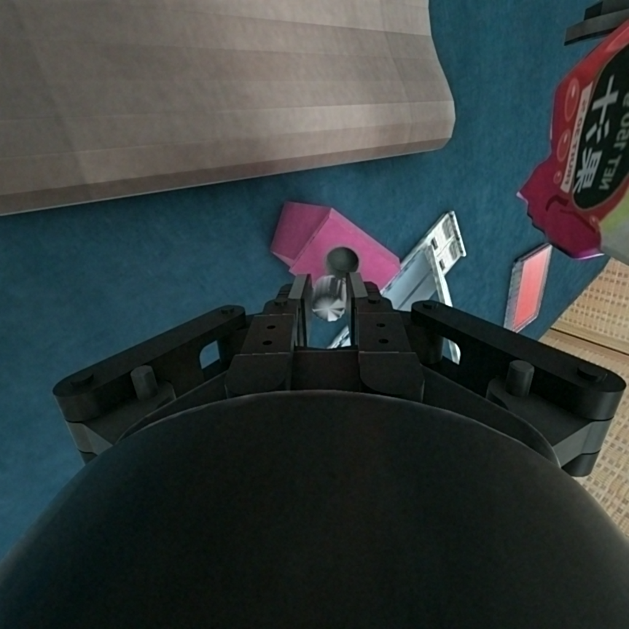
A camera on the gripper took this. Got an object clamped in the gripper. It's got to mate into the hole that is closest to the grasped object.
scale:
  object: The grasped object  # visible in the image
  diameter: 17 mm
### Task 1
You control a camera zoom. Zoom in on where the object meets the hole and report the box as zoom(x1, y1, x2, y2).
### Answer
zoom(290, 200, 390, 300)
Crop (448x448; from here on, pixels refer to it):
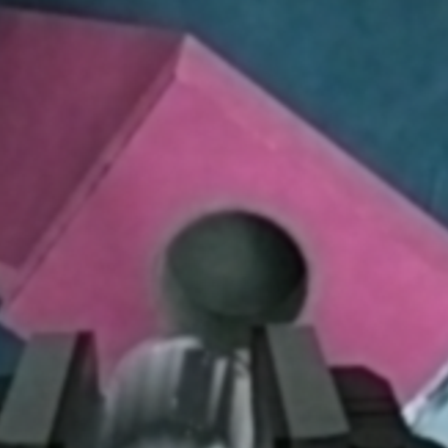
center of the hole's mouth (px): [232, 282]
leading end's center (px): [183, 400]
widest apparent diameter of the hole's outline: 151 px
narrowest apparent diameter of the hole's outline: 140 px
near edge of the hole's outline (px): [245, 210]
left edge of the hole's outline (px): [158, 269]
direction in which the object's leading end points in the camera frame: [0.12, -0.56, 0.82]
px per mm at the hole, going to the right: 7.8
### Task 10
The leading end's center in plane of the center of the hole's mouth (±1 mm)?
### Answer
no
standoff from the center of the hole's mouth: 28 mm
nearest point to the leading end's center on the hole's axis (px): [217, 385]
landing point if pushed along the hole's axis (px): [203, 296]
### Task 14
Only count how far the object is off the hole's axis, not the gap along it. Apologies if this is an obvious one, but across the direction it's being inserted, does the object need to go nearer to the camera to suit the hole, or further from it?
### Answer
nearer
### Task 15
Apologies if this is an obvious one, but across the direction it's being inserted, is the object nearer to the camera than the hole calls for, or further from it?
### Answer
further
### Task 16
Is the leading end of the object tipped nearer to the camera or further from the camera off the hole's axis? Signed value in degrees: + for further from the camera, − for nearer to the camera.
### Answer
-1
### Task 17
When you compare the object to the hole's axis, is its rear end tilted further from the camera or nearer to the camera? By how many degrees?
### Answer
further, 1°
